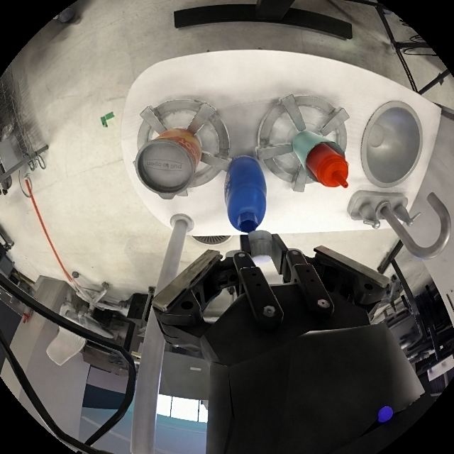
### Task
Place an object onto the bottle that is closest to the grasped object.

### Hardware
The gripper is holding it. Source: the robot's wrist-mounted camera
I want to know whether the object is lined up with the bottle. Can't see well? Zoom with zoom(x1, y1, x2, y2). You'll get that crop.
zoom(210, 190, 310, 290)
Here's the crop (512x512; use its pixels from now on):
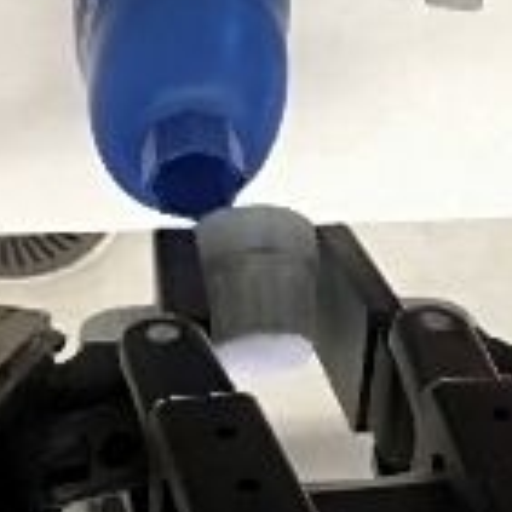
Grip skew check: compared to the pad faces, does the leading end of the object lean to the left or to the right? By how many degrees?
0.6 degrees right
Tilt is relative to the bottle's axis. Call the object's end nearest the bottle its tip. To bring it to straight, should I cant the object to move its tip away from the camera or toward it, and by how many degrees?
Tip away from the camera, 14.6°
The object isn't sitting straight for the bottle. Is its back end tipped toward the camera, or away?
Away
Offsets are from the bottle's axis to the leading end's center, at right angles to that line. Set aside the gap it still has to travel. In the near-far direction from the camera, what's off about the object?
It's too far from the camera.
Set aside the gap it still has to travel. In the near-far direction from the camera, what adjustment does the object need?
Move it nearer the camera.
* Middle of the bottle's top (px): (194, 184)
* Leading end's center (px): (249, 239)
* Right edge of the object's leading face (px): (316, 232)
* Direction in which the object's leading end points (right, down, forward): [-0.01, -0.83, 0.56]
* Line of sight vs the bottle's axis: 41.3 degrees
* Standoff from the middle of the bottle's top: 1.39 cm
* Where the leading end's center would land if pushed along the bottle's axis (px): (242, 189)
